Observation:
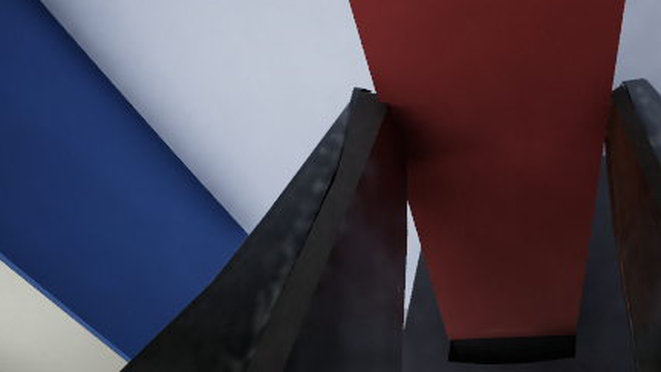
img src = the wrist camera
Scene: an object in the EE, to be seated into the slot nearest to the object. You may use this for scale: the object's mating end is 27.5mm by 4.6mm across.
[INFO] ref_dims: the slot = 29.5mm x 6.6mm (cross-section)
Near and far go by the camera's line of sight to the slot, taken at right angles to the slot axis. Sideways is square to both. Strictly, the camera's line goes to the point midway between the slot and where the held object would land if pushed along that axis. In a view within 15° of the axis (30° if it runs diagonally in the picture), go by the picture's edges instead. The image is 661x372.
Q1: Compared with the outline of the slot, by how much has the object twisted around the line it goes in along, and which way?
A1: Anticlockwise, 6°.
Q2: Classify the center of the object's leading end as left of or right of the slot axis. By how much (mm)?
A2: 2.2 mm right
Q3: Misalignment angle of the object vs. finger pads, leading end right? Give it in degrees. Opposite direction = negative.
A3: 0
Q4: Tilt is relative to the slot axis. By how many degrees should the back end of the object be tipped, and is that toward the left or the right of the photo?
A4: 7°, toward the left.
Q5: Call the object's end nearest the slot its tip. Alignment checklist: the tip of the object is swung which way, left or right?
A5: left
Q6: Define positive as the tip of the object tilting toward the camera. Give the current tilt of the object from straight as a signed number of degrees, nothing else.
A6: -17
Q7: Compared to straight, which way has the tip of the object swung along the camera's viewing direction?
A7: Away from the camera
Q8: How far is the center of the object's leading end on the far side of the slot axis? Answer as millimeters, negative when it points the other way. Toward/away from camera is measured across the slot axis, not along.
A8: -0.9
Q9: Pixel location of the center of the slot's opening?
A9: (510, 350)
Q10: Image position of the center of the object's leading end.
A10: (511, 328)
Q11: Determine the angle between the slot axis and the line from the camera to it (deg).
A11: 33
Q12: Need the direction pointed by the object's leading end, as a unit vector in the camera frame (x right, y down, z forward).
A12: [0.08, 0.59, 0.80]
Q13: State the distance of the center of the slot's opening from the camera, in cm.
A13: 17.5 cm
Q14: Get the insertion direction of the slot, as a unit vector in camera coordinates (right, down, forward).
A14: [0.29, 0.72, 0.62]
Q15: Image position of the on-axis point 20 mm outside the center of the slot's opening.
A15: (486, 300)
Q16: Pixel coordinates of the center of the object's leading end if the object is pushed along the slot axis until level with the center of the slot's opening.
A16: (521, 348)
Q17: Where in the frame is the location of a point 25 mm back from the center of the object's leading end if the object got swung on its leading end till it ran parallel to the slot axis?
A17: (478, 260)
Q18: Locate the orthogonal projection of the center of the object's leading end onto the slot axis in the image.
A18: (500, 330)
